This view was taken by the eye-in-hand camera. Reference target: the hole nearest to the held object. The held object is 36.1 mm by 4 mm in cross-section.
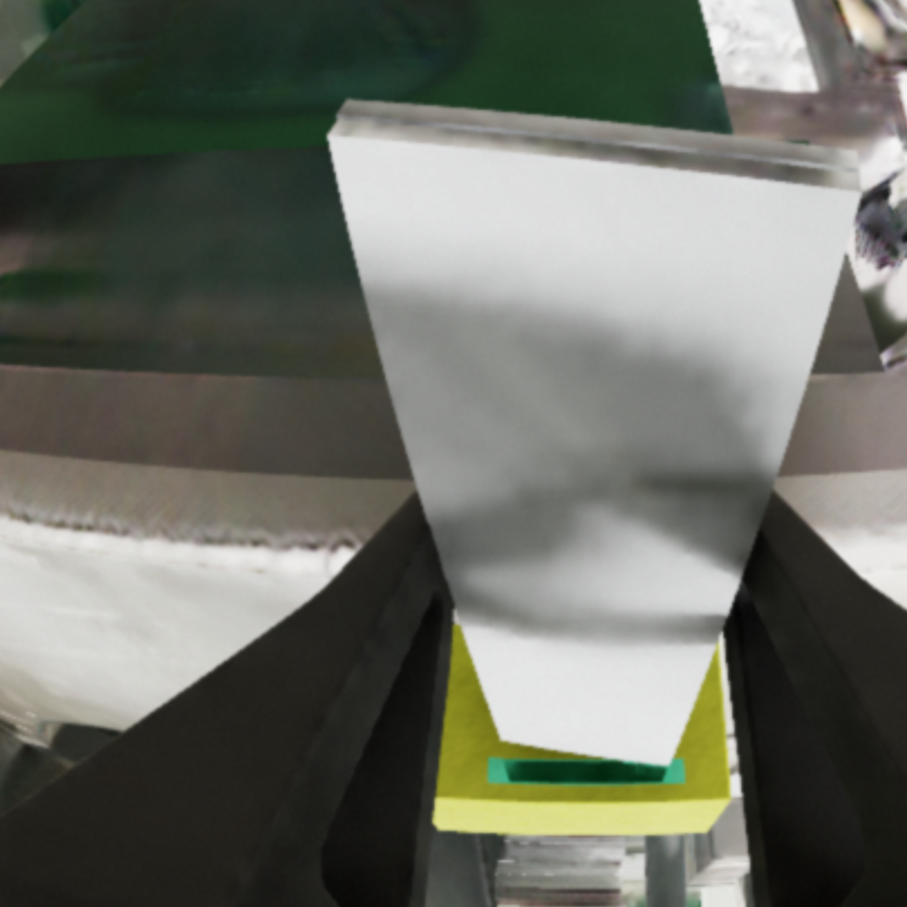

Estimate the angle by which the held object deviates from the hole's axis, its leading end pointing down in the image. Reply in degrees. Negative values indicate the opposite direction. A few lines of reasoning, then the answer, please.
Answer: Leading end at [585, 746]
50 mm back along its center line: [585, 673]
If it were straight, that would be at [584, 666]
The difference has a component of 7.0 px down in the image
At about 5.59 px/mm, that's 7.0 / 5.59 = 1.3 mm
Its rear end leans asin(1.3 / 50) = 1° that way, so its leading end points up in the image
So: -1
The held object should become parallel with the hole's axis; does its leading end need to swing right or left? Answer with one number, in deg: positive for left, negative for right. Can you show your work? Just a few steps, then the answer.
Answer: Leading end at [585, 746]
50 mm back along its center line: [585, 673]
If it were straight, that would be at [584, 666]
The difference has a component of 1.1 px right
At about 6.21 px/mm, that's 1.1 / 6.21 = 0.2 mm
Its rear end leans asin(0.2 / 50) = 0° that way
So: 0
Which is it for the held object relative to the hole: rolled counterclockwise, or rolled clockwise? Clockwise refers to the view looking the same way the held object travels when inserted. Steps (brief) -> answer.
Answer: Across its leading end, its midline runs from [502, 731] to [670, 757]
Matched to the hole, that would run from [500, 744] to [670, 744]
So it's rolled about 9° clockwise
So: Clockwise
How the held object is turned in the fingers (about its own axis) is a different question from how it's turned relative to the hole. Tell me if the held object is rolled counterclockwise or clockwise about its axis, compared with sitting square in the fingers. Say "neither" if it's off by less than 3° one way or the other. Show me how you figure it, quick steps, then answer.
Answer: Across its leading end, its midline runs from [502, 731] to [670, 757]
Square in the fingers, that would run from [500, 744] to [670, 744]
So it's rolled about 9° clockwise
So: Clockwise
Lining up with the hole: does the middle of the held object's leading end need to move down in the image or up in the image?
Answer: Down
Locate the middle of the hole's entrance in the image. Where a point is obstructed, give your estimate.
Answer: [586, 772]
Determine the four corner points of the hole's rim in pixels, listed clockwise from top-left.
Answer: [501, 759], [670, 760], [671, 781], [500, 781]
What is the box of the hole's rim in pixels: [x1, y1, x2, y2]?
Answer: [500, 759, 671, 781]
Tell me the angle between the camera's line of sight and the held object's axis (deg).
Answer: 14°
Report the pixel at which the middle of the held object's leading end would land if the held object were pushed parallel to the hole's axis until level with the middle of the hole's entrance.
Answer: [586, 756]
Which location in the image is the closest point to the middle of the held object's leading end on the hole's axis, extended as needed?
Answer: [585, 762]
